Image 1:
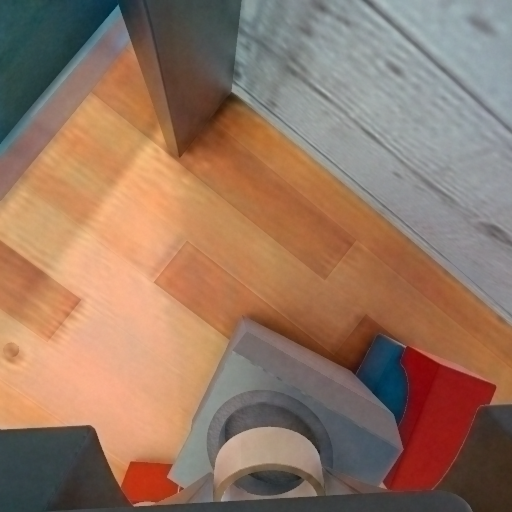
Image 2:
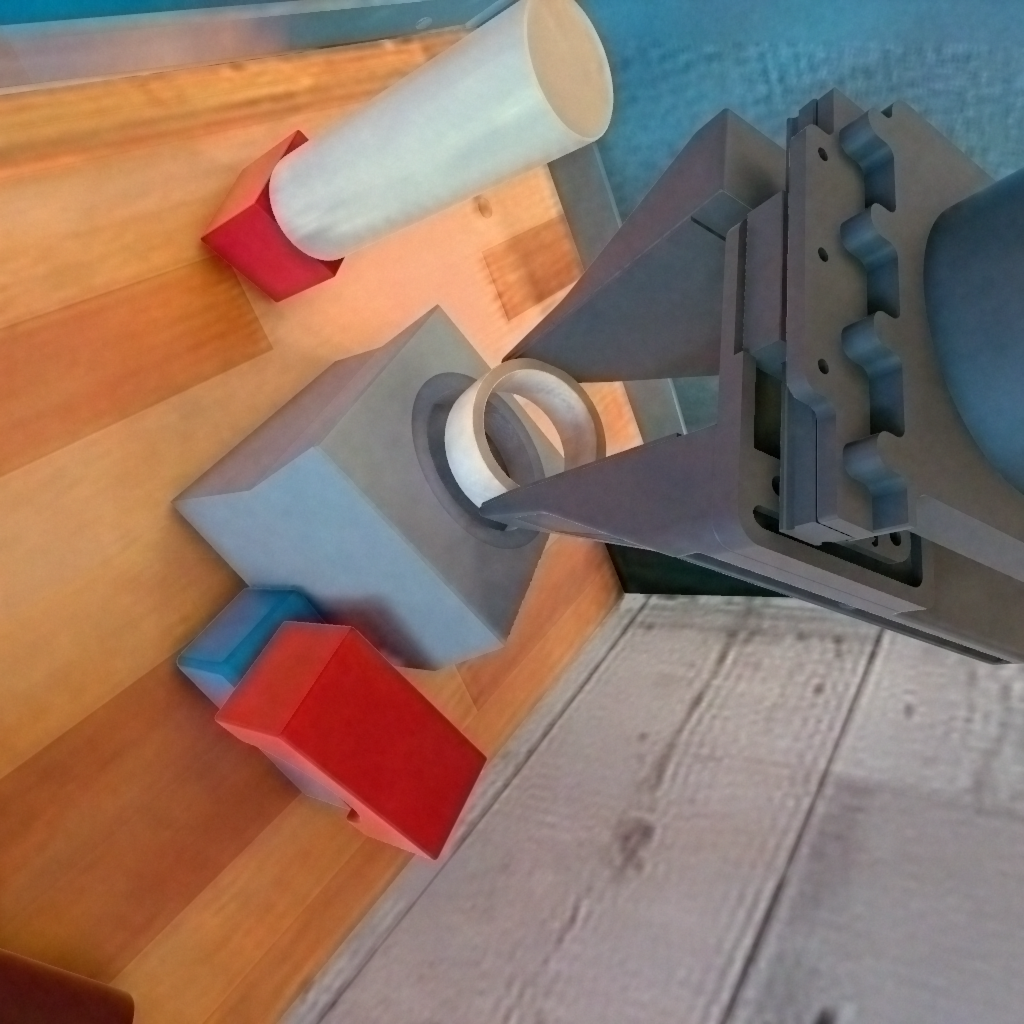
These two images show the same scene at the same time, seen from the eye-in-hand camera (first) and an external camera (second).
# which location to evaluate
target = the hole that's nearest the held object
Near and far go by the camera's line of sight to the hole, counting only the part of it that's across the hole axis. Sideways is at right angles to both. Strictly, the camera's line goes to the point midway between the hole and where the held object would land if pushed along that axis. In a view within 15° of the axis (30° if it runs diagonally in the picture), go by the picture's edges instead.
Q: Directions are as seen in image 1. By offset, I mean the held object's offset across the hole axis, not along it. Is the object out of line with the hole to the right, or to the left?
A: right
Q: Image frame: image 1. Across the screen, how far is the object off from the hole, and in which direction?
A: 1.5 mm to the right
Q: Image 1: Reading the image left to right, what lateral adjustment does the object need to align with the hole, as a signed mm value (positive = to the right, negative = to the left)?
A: -1.5 mm
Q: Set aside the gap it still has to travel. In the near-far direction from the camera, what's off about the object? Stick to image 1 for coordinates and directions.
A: It's too near the camera.
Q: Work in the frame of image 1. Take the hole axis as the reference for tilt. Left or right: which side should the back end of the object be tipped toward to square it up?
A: Left
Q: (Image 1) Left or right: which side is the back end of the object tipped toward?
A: Right
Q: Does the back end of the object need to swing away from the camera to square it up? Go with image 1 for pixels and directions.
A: No
